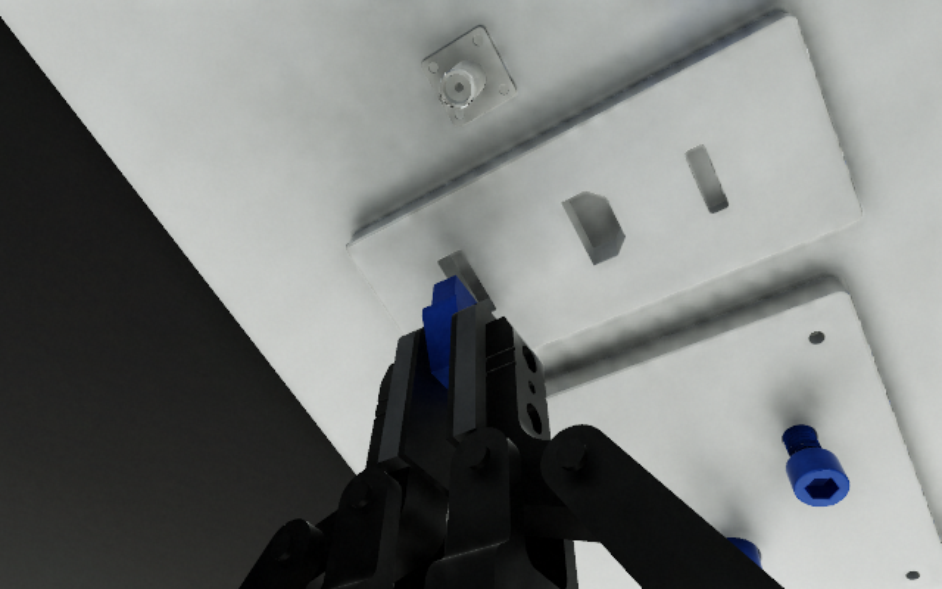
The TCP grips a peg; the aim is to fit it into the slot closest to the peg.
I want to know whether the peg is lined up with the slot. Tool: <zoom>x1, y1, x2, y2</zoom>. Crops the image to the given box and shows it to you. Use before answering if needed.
<zoom>380, 200, 530, 350</zoom>
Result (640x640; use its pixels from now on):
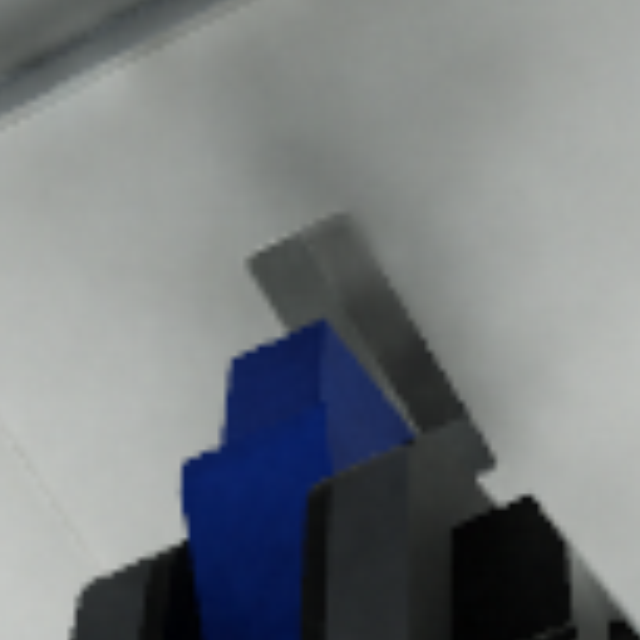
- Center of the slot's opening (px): [372, 364]
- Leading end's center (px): [356, 438]
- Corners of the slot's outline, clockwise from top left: [240, 259], [345, 209], [500, 466], [397, 510]
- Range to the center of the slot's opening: 16.7 cm
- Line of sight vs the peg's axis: 43 degrees
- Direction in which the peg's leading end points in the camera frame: [0.03, -0.67, 0.74]
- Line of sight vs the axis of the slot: 28 degrees
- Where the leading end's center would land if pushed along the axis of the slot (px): [368, 404]

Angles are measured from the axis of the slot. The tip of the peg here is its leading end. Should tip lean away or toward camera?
away

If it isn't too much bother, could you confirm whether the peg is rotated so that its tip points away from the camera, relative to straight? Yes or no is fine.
No

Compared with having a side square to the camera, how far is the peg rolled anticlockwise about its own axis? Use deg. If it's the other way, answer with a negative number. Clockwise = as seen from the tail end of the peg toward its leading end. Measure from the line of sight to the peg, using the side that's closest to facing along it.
33

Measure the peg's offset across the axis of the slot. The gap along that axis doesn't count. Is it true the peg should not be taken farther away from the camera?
Yes

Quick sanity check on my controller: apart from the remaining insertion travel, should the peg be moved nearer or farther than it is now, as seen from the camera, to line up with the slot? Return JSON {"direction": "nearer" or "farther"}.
{"direction": "nearer"}

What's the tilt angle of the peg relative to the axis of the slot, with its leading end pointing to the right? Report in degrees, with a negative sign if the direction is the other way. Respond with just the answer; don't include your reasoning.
-12
